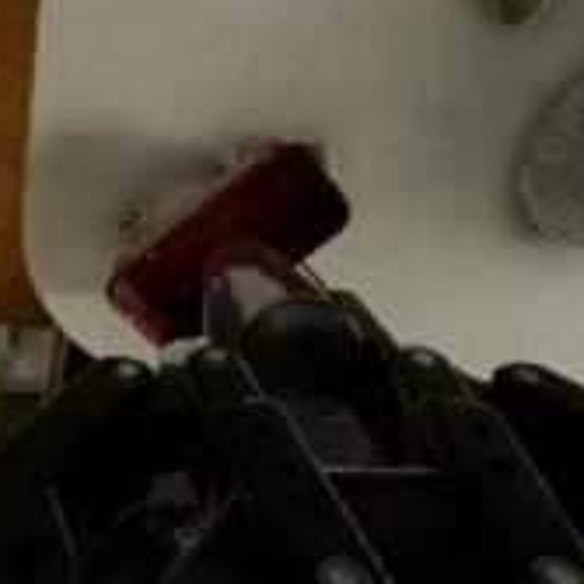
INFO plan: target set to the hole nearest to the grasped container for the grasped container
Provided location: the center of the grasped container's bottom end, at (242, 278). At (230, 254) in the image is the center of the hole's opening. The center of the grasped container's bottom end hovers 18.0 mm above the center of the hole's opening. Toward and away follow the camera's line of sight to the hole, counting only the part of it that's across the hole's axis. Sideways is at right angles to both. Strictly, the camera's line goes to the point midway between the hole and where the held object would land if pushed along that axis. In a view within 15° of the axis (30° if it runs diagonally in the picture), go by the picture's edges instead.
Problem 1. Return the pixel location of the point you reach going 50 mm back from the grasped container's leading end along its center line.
(272, 319)
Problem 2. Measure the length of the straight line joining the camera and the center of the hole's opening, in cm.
23.8 cm
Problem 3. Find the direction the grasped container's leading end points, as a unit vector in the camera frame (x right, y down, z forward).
[-0.06, -0.09, 0.99]
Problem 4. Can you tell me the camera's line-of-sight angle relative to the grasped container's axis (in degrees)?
17°
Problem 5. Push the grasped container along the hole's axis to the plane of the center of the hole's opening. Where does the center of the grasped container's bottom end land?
(229, 254)
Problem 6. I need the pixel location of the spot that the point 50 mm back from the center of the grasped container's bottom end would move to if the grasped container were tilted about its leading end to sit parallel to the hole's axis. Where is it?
(289, 368)
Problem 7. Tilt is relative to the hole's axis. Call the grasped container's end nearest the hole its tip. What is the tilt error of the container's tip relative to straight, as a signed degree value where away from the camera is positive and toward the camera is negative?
+20°
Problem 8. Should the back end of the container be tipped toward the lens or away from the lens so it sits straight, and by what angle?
Away from the lens, 20°
